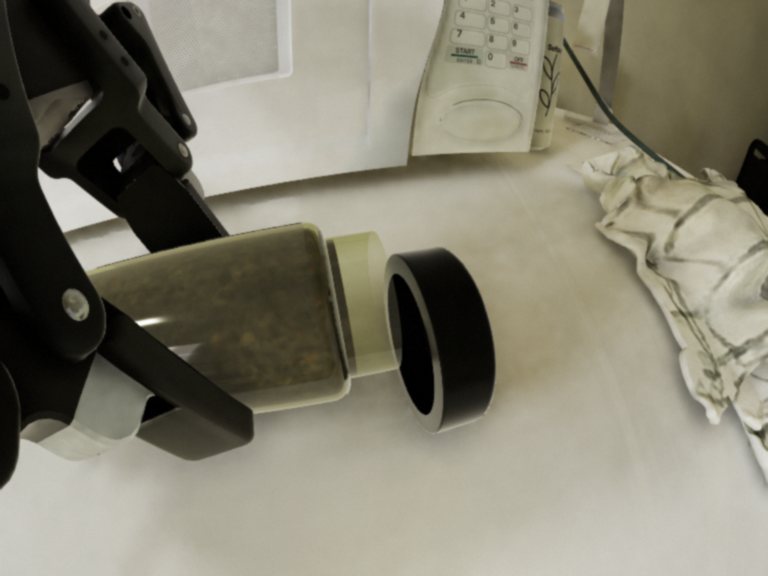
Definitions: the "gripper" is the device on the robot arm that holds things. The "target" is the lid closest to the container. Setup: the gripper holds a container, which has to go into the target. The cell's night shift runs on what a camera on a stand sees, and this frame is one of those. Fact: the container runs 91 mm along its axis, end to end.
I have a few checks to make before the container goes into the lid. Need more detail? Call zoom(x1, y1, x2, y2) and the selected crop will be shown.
zoom(110, 70, 500, 460)
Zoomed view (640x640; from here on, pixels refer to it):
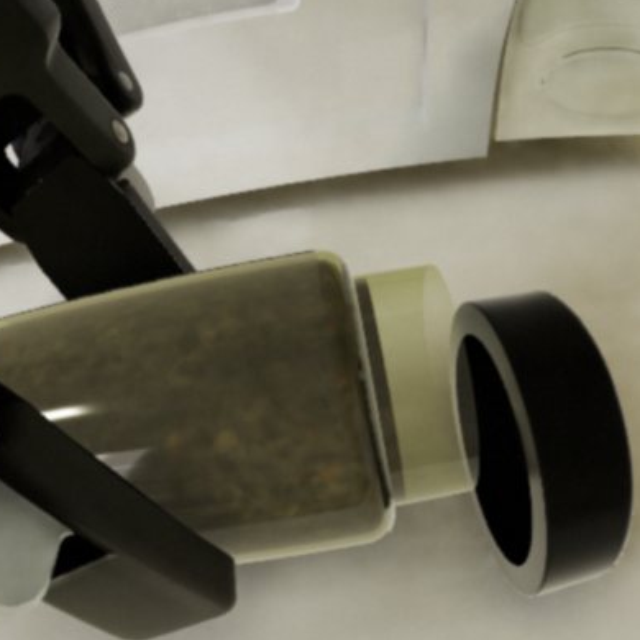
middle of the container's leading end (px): (447, 377)
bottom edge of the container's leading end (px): (469, 489)
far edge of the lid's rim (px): (464, 449)
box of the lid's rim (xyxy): [456, 334, 532, 565]
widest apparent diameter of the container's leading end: 229 px
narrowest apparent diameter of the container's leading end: 39 px
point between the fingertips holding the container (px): (197, 468)
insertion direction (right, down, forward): [0.96, -0.18, 0.20]
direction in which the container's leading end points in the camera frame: [0.97, -0.17, 0.17]
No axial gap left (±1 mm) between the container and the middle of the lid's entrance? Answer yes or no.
no
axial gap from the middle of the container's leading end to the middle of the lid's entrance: 3 mm
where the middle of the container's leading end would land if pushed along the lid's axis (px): (468, 373)
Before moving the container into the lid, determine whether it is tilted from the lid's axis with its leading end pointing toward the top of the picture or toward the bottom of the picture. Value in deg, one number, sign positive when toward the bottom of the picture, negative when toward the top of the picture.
1
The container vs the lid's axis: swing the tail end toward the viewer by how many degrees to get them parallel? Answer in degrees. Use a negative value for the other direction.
1
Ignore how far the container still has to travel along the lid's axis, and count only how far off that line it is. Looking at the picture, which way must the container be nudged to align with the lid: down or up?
Down
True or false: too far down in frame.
False
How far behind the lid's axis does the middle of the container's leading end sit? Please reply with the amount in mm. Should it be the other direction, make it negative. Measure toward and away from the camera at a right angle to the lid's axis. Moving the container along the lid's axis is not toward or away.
2
